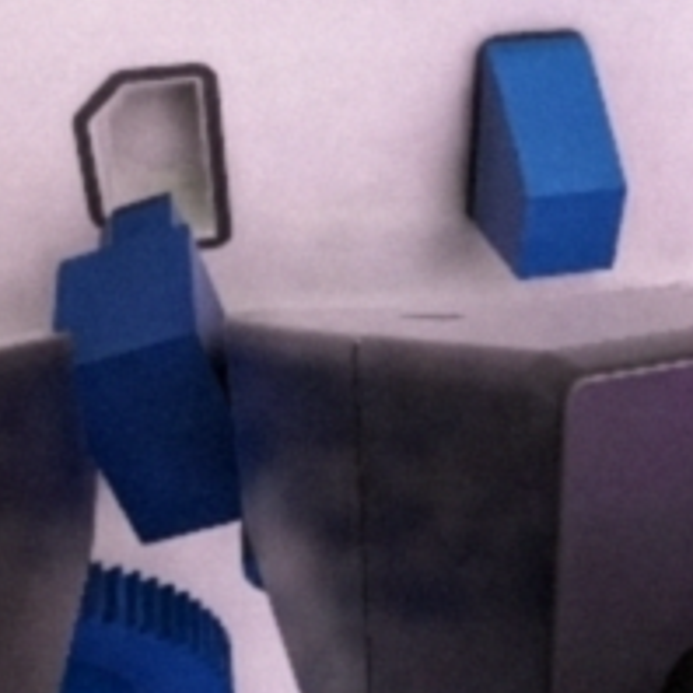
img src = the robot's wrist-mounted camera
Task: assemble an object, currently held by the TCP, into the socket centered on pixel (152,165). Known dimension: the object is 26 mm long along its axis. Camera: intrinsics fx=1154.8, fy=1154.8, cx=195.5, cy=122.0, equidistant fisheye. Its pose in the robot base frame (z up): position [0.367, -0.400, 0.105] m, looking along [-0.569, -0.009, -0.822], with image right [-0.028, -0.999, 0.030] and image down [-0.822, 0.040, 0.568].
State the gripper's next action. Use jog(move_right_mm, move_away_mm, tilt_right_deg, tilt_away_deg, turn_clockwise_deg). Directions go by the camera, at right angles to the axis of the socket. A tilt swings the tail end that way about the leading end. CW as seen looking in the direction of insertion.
jog(-0.7, -9.9, -1, 8, 0)

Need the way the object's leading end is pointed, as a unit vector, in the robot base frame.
[-0.14, 0.02, -0.99]

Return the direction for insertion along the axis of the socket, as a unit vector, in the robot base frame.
[0.00, 0.00, -1.00]

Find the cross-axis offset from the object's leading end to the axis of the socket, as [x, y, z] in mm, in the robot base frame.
[9.9, 0.2, 0.0]

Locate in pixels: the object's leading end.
(159, 270)

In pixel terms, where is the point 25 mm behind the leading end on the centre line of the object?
(166, 439)

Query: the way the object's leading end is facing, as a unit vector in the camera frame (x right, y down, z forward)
[-0.05, -0.45, 0.89]

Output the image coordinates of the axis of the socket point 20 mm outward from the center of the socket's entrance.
(152, 307)

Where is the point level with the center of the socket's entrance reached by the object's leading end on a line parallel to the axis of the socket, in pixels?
(159, 242)

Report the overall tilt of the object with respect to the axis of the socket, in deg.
7.9 degrees
